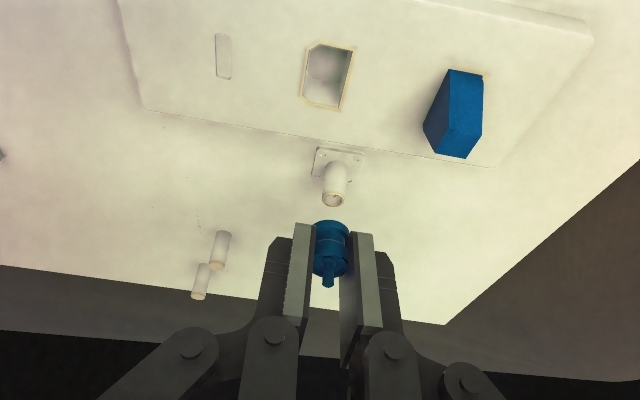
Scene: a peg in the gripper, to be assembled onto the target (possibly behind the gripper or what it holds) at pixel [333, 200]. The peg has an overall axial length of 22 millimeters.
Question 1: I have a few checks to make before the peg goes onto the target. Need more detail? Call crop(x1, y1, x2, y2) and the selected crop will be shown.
crop(270, 170, 420, 320)
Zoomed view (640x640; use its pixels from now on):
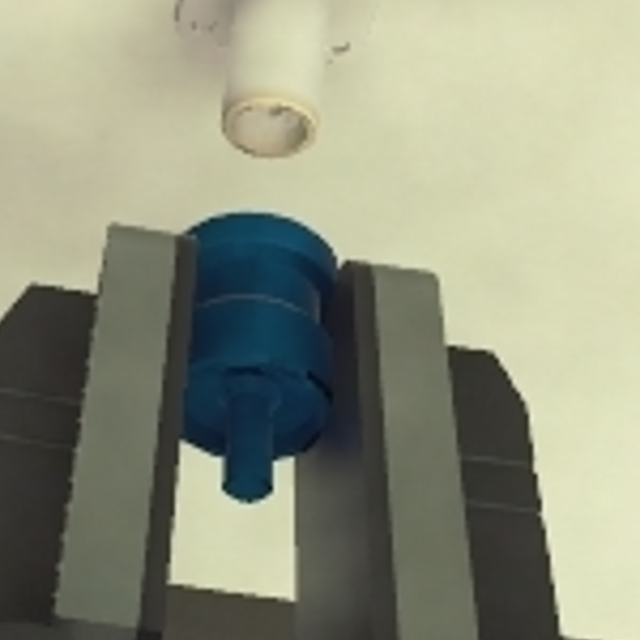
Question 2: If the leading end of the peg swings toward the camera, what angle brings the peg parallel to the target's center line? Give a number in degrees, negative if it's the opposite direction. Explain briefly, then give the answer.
If it were straight, the peg would be seen about 58° from end-on
It's seen about 49° from end-on
Its back end leans 58 - 49 = 9° toward the camera, so its leading end points away from the camera
=> +9
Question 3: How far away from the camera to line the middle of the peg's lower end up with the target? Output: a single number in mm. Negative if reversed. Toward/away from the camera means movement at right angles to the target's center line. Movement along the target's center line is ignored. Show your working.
Leading end at (252, 264), target at (270, 131)
Gap along the axis ≈ 10.0 mm
Pushed straight on, it lands at (259, 163)
Its miss has a component of 32.9 px away from the camera
Scale that way ≈ 7.02 px/mm
Offset = 32.9 / 7.02 = 4.7 mm
=> -4.7
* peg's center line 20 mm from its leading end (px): (245, 470)
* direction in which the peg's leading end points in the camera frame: [0.04, -0.70, 0.71]
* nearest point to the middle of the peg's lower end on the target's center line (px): (263, 233)
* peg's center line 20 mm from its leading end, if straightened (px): (236, 491)
